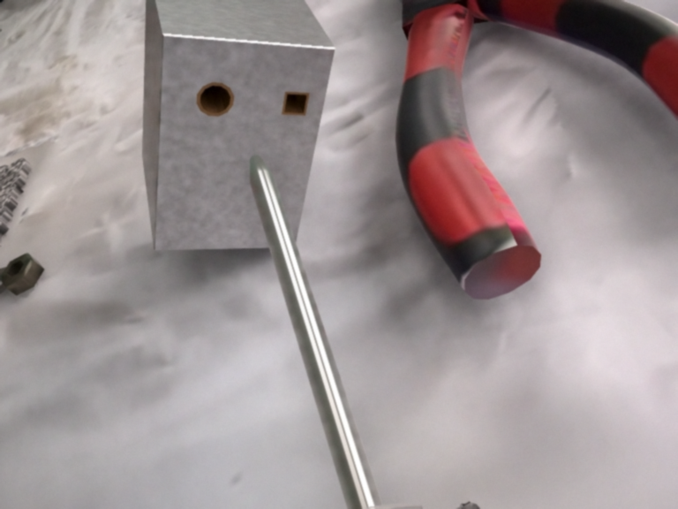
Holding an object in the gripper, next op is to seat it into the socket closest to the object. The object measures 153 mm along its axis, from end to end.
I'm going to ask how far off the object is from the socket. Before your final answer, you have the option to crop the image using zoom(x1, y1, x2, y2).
zoom(90, 0, 310, 220)
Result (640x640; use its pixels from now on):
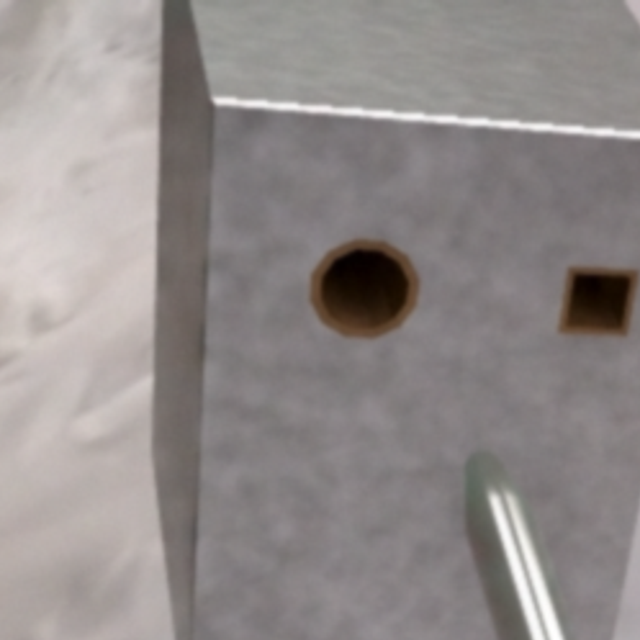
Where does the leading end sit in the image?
(481, 463)
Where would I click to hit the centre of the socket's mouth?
(364, 289)
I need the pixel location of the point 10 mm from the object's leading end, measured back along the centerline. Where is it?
(512, 562)
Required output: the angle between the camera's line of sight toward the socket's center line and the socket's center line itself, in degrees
29 degrees
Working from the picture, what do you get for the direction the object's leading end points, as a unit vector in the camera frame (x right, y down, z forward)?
[-0.28, -0.75, 0.59]
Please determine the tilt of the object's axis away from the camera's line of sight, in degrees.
44 degrees
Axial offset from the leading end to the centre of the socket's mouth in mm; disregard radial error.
28.5 mm
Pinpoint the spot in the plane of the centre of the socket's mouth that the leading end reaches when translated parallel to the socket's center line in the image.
(415, 274)
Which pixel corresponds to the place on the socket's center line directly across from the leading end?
(423, 481)
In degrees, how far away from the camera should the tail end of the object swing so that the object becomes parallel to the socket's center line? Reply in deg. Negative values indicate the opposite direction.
-10
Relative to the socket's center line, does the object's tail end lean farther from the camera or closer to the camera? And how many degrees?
farther, 10 degrees
